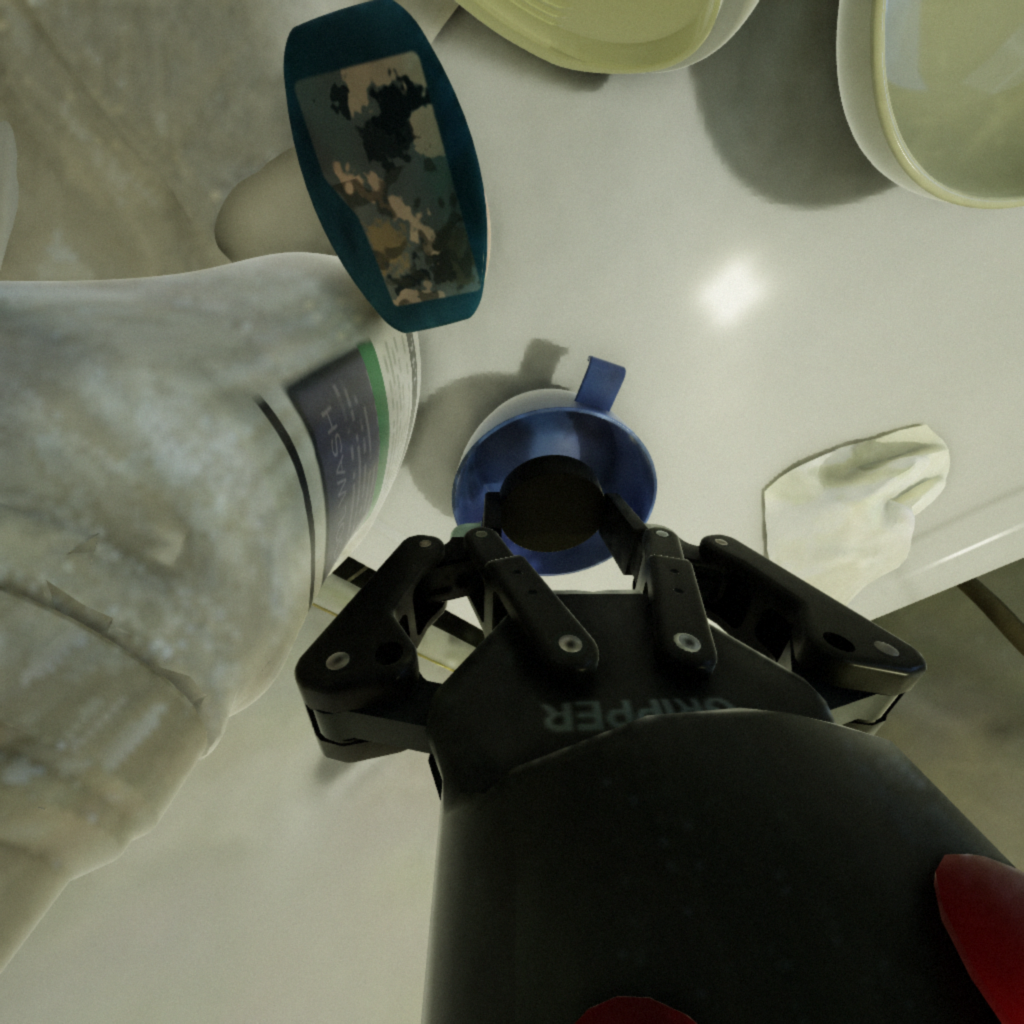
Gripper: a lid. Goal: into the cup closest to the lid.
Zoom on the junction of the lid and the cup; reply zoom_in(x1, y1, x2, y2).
zoom_in(320, 250, 700, 630)
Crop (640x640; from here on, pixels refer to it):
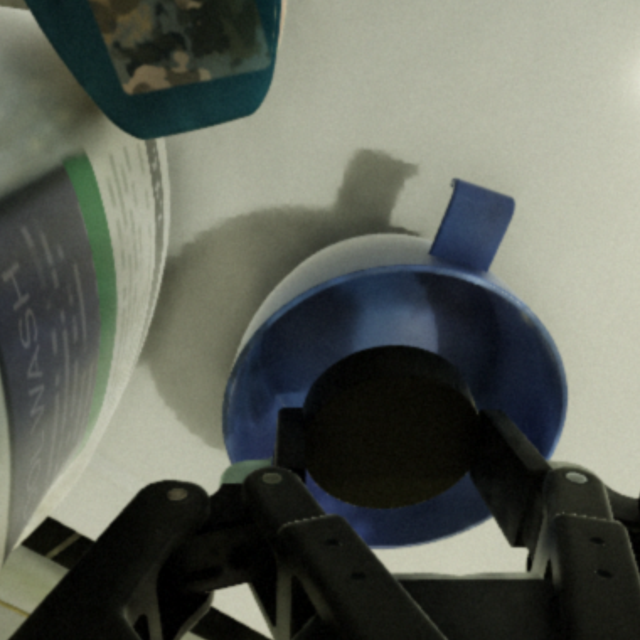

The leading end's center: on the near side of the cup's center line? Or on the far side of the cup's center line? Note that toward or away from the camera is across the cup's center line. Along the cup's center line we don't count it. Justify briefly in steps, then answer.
Leading end at (386, 416), cup at (392, 431)
Gap along the axis ≈ 7.2 mm
Pushed straight in, it lands at (383, 403)
Its miss has a component of 29.6 px to the near side
Scale that way ≈ 2.71 px/mm
Offset = 29.6 / 2.71 = 10.9 mm
=> Near side

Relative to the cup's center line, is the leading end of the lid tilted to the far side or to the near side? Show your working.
Leading end at (386, 416)
10 mm back along its center line: (390, 439)
If it were straight, that would be at (389, 436)
The difference has a component of 3.3 px to the far side
At about 2.92 px/mm, that's 3.3 / 2.92 = 1.1 mm
Its back end leans asin(1.1 / 10) = 6° that way, so its leading end points to the near side
=> Near side

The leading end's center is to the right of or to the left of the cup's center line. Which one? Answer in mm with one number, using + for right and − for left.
-1.2
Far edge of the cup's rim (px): (412, 545)
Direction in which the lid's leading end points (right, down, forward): [-0.04, -0.67, 0.74]
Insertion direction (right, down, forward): [-0.01, -0.59, 0.81]
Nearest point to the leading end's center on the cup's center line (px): (395, 445)
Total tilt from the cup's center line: 6°
